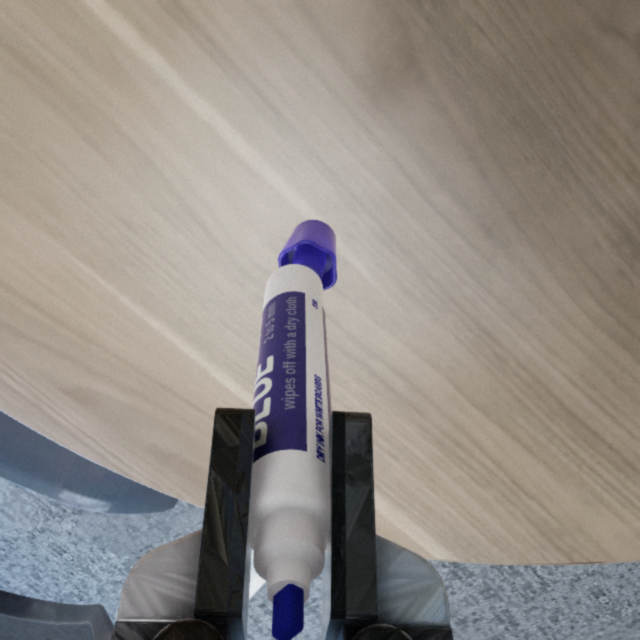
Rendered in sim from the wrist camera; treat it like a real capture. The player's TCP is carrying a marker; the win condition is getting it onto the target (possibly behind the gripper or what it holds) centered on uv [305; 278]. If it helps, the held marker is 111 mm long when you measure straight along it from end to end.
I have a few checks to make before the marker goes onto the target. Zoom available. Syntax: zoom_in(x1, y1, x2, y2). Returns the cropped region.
zoom_in(220, 220, 340, 340)
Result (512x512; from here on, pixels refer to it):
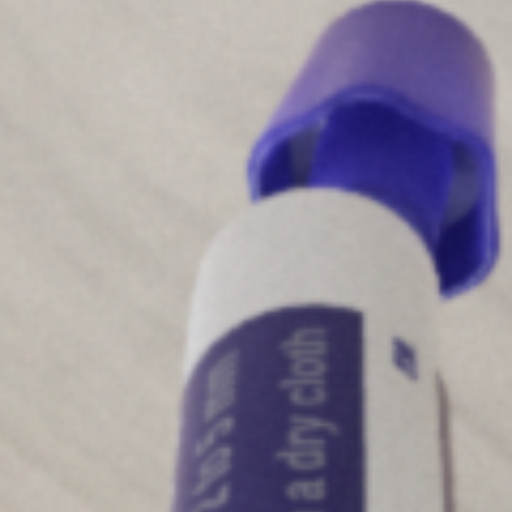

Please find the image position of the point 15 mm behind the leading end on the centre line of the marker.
(315, 404)

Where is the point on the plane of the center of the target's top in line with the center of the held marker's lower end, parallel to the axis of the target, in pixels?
(329, 249)

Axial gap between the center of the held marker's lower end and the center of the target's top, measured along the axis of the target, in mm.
7.4 mm

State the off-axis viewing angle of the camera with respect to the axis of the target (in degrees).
27.4

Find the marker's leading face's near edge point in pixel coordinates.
(342, 188)

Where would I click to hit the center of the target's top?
(365, 247)

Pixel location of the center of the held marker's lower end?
(318, 296)

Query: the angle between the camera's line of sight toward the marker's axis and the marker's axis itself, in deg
27.7

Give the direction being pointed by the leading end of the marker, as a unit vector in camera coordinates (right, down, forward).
[-0.02, -0.51, 0.86]

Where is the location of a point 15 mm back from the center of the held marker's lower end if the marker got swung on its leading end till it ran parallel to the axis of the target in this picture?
(291, 404)

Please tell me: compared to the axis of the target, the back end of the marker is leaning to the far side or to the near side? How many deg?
1.4 degrees to the near side

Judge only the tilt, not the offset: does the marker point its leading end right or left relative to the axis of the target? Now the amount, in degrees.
5.8 degrees left

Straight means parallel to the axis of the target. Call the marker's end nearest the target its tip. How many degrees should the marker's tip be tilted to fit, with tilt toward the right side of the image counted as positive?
5.8°

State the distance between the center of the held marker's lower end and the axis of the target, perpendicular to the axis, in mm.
2.6
